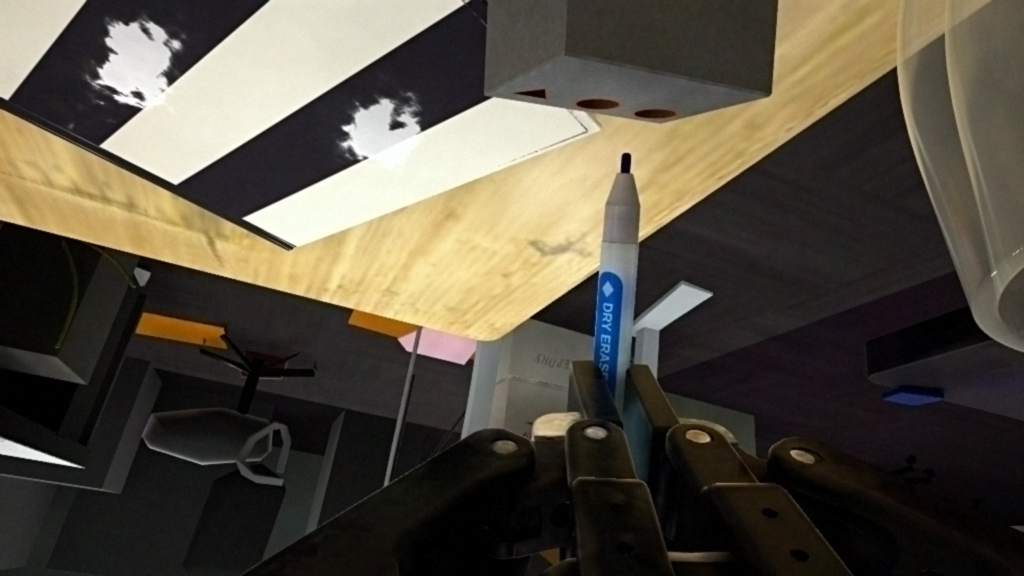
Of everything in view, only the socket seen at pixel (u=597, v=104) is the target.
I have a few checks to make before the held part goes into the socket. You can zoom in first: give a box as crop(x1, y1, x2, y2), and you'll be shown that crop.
crop(520, 50, 770, 300)
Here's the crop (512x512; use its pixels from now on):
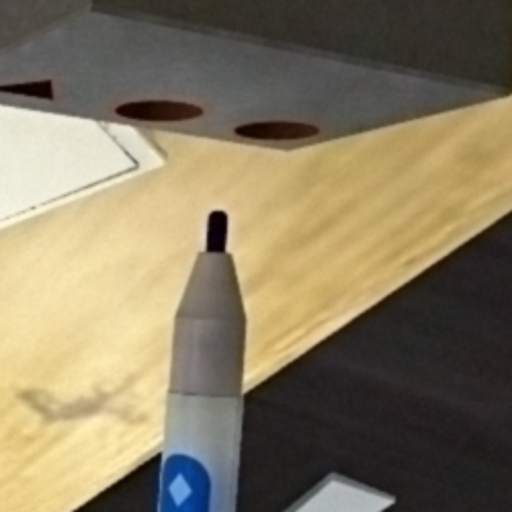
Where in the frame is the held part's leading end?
(218, 210)
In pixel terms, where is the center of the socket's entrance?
(159, 111)
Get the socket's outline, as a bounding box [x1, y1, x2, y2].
[115, 100, 203, 121]
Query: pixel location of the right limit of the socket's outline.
(203, 111)
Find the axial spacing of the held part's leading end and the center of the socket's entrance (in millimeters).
11.7 mm
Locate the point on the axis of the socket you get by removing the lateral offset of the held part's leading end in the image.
(153, 208)
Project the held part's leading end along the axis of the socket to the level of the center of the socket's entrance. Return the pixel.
(224, 112)
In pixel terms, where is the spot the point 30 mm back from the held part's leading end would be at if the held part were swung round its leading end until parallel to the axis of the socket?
(204, 458)
